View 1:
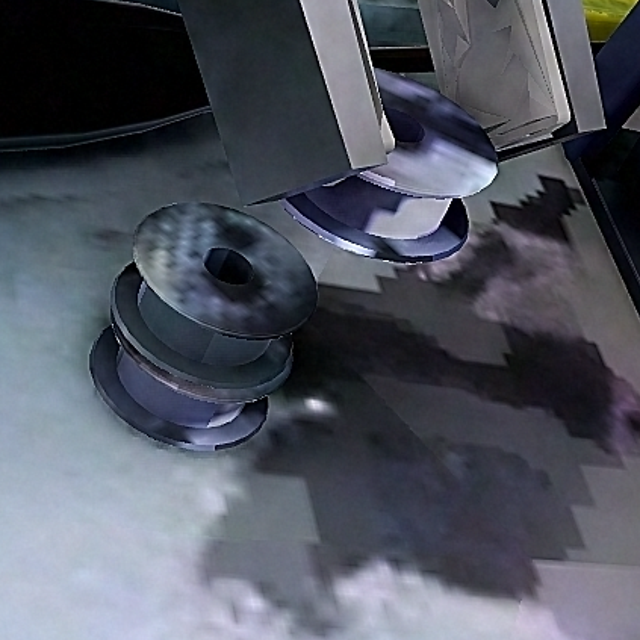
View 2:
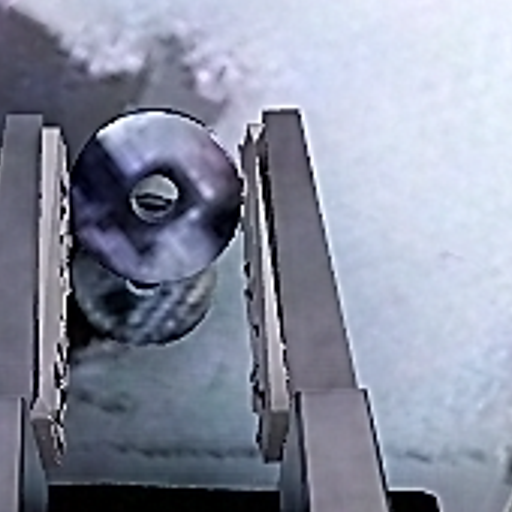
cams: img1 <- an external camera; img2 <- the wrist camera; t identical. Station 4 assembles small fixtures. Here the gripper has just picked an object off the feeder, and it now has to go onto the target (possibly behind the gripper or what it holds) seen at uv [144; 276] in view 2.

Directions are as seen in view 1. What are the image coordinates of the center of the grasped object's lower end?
[366, 197]
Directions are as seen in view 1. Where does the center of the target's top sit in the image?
[228, 266]
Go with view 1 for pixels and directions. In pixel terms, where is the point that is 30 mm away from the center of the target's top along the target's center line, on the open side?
[326, 56]
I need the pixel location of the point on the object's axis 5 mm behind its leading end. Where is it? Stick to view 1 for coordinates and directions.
[382, 157]
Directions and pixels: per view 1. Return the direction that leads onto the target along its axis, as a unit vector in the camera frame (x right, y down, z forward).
[-0.43, 0.68, 0.60]
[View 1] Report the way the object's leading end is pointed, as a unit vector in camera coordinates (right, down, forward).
[-0.37, 0.74, 0.56]
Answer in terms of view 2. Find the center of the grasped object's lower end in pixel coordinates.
[155, 190]
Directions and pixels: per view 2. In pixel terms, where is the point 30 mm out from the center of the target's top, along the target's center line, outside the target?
[142, 300]
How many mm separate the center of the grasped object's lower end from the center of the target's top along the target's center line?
23.2 mm
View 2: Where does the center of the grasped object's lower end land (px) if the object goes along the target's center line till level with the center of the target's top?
[154, 185]
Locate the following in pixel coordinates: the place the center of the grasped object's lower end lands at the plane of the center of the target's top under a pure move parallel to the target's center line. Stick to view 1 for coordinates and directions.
[285, 355]
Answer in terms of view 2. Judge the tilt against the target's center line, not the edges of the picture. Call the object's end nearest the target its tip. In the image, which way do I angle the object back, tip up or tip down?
Tip down
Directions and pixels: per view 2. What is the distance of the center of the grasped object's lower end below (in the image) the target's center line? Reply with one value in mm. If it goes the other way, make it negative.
-14.0
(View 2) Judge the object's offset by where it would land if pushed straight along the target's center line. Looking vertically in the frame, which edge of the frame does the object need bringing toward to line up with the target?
The bottom edge
